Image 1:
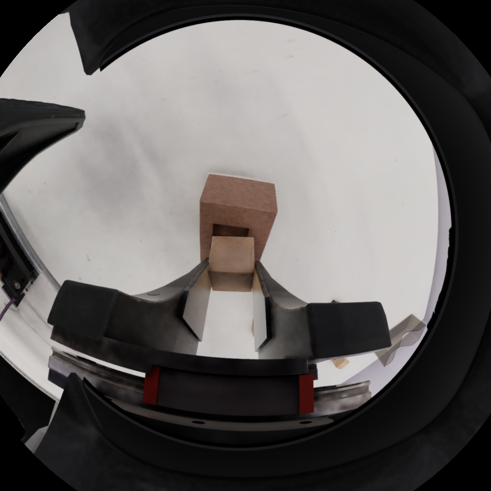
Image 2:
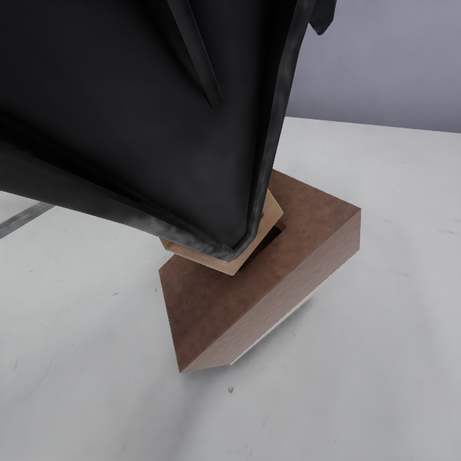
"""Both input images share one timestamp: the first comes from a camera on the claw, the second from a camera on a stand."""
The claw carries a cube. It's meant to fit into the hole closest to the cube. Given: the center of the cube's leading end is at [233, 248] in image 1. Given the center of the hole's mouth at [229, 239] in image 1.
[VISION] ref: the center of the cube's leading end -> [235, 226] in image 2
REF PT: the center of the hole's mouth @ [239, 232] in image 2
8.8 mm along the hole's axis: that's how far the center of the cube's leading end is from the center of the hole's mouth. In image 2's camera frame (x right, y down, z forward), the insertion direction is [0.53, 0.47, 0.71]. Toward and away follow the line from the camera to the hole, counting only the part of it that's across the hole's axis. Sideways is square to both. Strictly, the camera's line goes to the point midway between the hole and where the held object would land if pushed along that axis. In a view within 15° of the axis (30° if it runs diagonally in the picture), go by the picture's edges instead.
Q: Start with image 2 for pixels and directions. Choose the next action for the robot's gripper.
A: Tilt the cube's rear end 3 degrees toward the top of the picture, pivoting on its leading end. Twist it 7 degrees clockwise, as seen from its rear end. Move the cube 4 mm to the far side. Then slide it straight in.
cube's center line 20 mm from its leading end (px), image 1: [232, 270]
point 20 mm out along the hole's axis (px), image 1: [227, 259]
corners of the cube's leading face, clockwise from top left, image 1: [212, 235], [254, 236], [251, 259], [215, 258]
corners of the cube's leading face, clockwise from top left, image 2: [236, 188], [284, 213], [233, 277], [198, 236]
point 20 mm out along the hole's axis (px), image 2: [215, 208]
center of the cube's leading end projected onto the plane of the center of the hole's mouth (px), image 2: [244, 235]
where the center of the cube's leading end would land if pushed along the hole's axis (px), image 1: [234, 239]
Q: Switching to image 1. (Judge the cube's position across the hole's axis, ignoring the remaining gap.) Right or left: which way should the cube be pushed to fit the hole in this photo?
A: It should be pushed to the left.
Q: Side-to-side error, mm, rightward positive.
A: 4 mm
